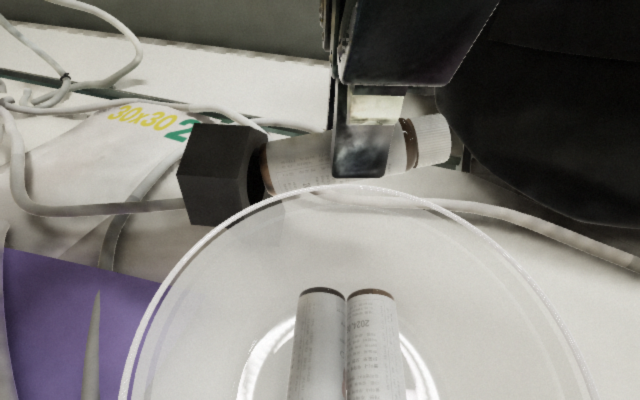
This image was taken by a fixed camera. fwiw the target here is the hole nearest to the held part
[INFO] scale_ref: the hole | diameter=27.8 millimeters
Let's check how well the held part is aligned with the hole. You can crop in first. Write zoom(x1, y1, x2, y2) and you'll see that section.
zoom(220, 40, 490, 310)
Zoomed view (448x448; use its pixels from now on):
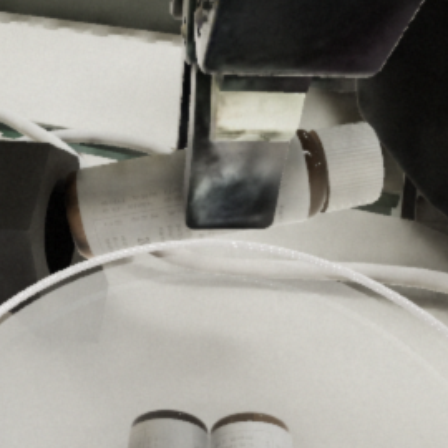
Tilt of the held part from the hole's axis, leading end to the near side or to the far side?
near side
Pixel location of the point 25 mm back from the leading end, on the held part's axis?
(168, 199)
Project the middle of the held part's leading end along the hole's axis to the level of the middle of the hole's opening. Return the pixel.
(60, 215)
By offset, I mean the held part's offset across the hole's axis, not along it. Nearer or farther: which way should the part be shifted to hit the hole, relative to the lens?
Farther
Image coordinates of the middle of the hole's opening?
(62, 229)
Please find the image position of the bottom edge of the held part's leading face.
(83, 259)
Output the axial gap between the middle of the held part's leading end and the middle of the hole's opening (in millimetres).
4.1
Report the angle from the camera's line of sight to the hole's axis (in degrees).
72.3
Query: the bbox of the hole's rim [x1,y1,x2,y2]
[44, 177, 76, 280]
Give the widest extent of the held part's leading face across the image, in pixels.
89
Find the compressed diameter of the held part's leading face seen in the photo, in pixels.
18
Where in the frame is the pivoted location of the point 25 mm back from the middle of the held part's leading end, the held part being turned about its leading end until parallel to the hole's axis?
(168, 222)
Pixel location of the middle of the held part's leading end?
(75, 216)
